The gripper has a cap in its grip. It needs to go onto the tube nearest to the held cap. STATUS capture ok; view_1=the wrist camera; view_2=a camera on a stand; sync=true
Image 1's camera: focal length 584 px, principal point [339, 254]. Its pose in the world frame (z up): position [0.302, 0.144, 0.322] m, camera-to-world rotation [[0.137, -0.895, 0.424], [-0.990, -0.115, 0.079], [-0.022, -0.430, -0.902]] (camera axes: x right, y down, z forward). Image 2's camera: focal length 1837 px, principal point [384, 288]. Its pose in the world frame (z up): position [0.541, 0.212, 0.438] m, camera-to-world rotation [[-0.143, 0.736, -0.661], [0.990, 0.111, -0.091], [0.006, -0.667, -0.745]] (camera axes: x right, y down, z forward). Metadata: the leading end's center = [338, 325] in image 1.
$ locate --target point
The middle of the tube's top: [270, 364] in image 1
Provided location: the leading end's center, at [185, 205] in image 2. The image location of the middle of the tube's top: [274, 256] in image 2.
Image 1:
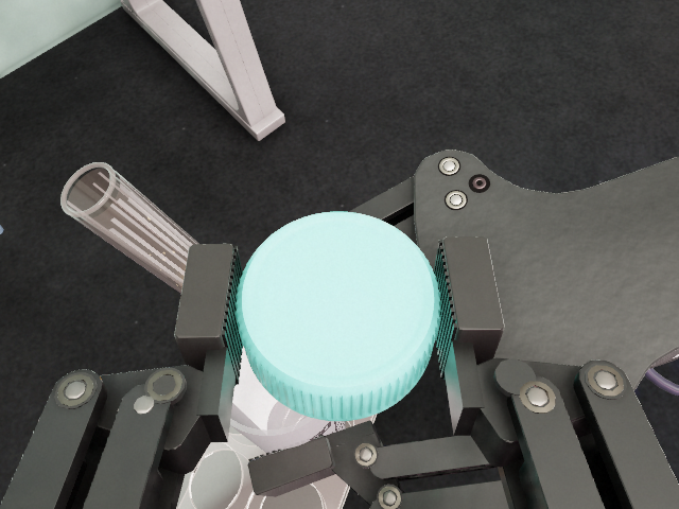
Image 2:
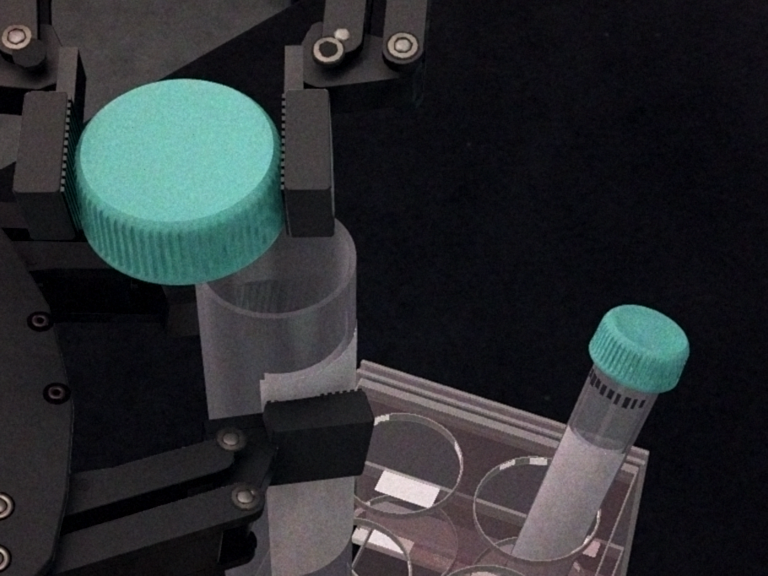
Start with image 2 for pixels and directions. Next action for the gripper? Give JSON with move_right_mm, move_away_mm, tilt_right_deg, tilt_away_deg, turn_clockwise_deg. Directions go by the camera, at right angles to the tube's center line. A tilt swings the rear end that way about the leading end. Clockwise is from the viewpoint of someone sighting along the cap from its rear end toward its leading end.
{"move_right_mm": 14.3, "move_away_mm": 1.1, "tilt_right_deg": 1, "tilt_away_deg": 3, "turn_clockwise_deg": 0}

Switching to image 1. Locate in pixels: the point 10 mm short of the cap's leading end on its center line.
[338, 302]

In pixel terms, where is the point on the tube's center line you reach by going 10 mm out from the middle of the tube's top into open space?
[264, 350]

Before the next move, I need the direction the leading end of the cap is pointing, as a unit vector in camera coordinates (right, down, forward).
[0.01, 0.49, 0.87]

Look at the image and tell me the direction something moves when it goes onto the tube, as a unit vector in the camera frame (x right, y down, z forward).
[0.02, 0.43, 0.90]

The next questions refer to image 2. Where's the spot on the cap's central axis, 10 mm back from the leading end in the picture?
[179, 164]

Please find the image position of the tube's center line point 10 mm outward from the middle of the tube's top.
[272, 216]

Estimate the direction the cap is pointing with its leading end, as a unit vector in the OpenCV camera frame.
[0.01, 0.62, 0.78]

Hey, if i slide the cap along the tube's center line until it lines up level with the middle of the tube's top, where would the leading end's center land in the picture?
[191, 268]

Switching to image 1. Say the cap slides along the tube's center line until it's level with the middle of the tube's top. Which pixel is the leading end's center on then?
[340, 350]

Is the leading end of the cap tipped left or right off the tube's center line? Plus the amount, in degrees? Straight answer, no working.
1.7° left

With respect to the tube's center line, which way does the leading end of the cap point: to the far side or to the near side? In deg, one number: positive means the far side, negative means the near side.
-3.2

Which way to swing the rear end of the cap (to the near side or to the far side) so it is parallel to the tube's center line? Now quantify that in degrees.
3.2° to the near side
